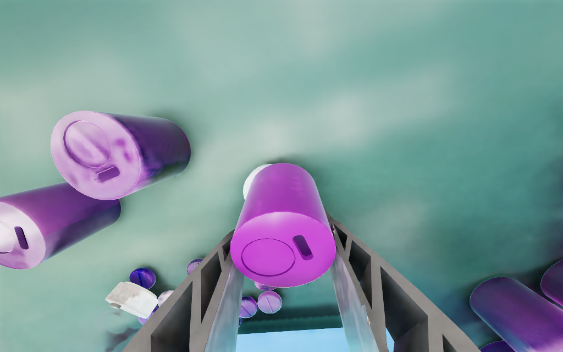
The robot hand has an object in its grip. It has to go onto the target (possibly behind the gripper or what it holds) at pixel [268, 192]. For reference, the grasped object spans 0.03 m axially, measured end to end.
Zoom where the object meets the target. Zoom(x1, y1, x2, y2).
zoom(220, 130, 360, 270)
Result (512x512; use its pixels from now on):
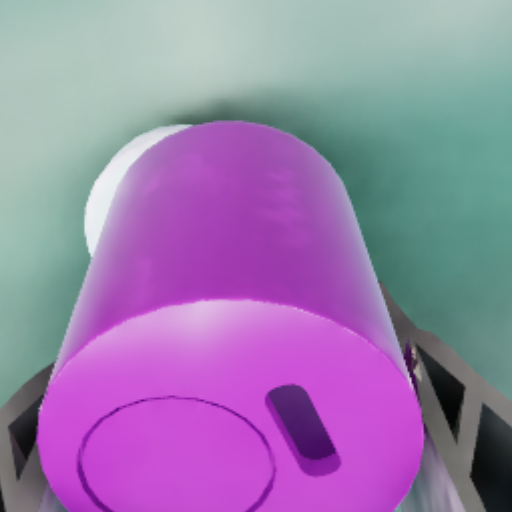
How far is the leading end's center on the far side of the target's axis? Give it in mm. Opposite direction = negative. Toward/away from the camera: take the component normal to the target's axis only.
-2.5
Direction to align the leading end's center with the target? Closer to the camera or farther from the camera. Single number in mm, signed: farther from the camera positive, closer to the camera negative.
2.5
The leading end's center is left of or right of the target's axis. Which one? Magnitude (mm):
right, 6.0 mm
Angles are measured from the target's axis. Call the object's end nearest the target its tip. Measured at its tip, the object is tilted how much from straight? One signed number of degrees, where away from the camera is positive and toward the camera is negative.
-11°
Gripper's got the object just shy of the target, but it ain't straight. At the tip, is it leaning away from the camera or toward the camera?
Toward
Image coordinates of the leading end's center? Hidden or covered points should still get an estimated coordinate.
[230, 233]
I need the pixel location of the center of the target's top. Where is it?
[178, 230]
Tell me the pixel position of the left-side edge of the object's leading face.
[108, 215]
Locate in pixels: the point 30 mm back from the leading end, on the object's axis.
[229, 454]
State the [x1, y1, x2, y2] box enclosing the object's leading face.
[109, 119, 352, 329]
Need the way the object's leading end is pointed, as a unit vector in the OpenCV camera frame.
[0.01, -0.43, 0.90]
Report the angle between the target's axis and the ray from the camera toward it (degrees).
21 degrees
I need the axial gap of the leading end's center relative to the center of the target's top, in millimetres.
4.6 mm
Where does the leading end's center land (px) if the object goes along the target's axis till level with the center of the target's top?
[231, 219]
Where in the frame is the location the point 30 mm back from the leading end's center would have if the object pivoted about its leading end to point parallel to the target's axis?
[221, 385]
